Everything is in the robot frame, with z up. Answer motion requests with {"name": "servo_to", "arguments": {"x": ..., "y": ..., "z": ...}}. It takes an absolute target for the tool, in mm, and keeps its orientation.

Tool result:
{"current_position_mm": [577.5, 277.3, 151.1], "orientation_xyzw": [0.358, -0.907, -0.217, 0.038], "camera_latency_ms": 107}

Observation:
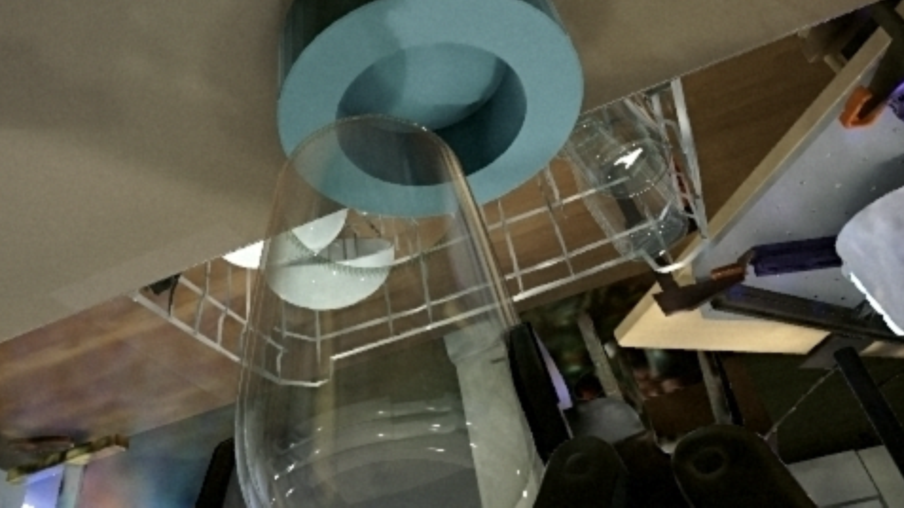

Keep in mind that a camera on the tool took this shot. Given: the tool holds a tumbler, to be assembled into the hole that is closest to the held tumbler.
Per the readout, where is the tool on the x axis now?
577.5

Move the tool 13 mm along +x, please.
{"name": "servo_to", "arguments": {"x": 590.5, "y": 277.3, "z": 151.1}}

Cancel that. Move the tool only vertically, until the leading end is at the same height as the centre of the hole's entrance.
{"name": "servo_to", "arguments": {"x": 577.5, "y": 277.3, "z": 119.5}}

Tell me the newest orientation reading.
[0.358, -0.907, -0.217, 0.038]
